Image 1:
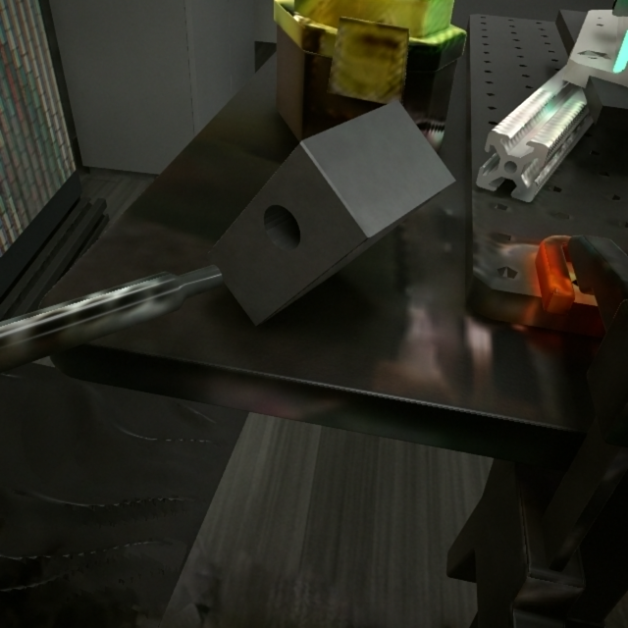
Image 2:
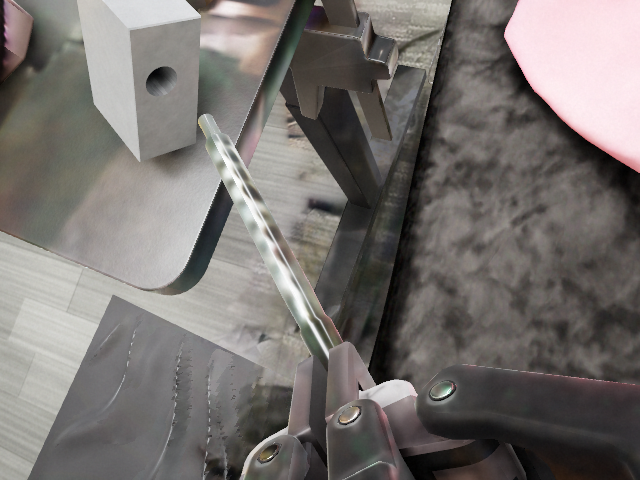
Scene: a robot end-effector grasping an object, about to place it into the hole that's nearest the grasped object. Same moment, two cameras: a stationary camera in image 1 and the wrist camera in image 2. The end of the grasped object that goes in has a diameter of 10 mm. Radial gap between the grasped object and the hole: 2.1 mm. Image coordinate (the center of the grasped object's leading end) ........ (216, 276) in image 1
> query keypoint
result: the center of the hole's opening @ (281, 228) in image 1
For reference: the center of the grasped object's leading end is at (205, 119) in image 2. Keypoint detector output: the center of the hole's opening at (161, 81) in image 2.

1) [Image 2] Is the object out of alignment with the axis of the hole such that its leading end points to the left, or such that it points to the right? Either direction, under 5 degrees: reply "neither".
right
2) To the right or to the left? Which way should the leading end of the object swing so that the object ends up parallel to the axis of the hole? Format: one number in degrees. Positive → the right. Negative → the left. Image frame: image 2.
-11.1
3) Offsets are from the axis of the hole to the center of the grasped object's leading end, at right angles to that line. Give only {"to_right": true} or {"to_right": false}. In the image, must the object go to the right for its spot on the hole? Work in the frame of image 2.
{"to_right": false}
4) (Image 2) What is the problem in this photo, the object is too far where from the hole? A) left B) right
B
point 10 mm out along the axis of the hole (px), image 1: (257, 241)
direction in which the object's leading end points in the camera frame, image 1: [0.76, -0.32, 0.57]
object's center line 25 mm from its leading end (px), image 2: (229, 165)
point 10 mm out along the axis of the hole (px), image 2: (174, 95)
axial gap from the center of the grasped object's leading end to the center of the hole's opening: 28.4 mm
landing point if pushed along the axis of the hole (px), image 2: (167, 78)
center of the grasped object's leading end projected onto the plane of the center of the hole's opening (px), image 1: (289, 234)
